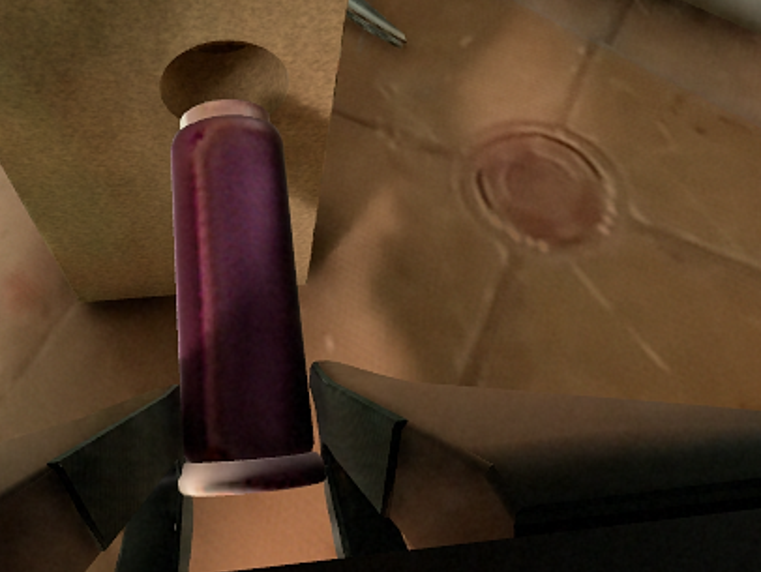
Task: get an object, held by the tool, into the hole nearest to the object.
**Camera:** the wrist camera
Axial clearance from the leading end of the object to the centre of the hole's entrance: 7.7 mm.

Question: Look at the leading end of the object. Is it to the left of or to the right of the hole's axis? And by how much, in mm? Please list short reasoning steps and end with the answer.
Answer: Leading end at (224, 119), hole at (224, 88)
Gap along the axis ≈ 7.7 mm
Pushed straight in, it lands at (222, 87)
Its miss has a component of 2.5 px left
Scale that way ≈ 5.34 px/mm
Offset = 2.5 / 5.34 = 0.5 mm
=> 0.5 mm left
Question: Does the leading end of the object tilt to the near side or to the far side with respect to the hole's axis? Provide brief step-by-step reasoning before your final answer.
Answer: If it were straight, the object would be seen about 50° from end-on
It's seen about 64° from end-on
Its tail end leans 64 - 50 = 14° to the far side, so its leading end points to the near side
=> near side
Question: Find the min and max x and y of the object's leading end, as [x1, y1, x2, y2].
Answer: [180, 97, 269, 138]
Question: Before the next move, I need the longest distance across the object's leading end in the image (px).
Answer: 89
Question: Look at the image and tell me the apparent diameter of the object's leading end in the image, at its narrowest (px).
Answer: 40
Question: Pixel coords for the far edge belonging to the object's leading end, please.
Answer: (226, 138)
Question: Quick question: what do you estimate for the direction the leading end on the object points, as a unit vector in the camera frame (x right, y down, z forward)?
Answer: [-0.08, -0.95, 0.31]
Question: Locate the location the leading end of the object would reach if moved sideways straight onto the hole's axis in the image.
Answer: (227, 120)
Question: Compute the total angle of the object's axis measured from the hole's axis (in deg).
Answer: 14
